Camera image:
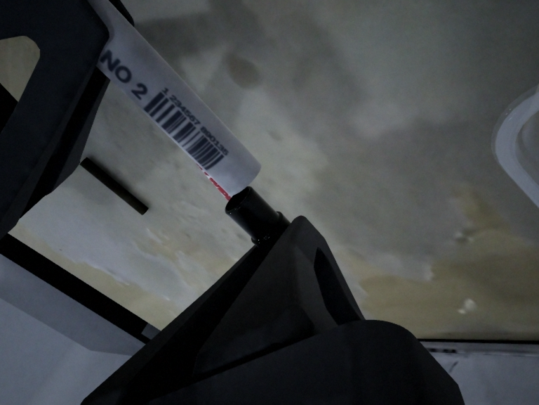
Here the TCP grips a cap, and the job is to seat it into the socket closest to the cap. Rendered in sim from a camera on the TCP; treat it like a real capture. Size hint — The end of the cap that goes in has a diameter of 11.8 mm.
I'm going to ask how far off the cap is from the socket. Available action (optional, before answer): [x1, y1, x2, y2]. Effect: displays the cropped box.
[200, 150, 310, 260]
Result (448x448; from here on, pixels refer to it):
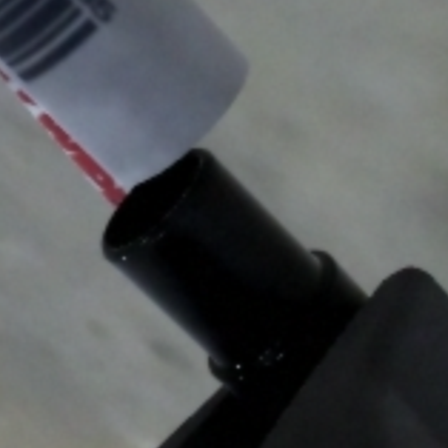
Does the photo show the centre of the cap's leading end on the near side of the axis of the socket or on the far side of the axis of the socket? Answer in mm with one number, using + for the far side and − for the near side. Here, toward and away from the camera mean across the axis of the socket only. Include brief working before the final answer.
Leading end at [151, 198], socket at [183, 119]
Gap along the axis ≈ 2.9 mm
Pushed straight in, it lands at [126, 174]
Its miss has a component of 0.9 px to the far side
Scale that way ≈ 3.79 px/mm
Offset = 0.9 / 3.79 = 0.2 mm
Answer: 0.2
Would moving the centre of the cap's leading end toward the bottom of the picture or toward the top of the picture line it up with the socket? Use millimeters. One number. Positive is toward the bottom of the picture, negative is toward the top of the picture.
-6.1
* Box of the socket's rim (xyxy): [126, 63, 241, 177]
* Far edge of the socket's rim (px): [166, 104]
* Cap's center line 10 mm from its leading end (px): [235, 280]
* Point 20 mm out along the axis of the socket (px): [346, 284]
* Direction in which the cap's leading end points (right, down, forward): [-0.65, -0.66, -0.39]
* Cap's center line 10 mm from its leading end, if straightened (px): [236, 280]
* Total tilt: 1 degree
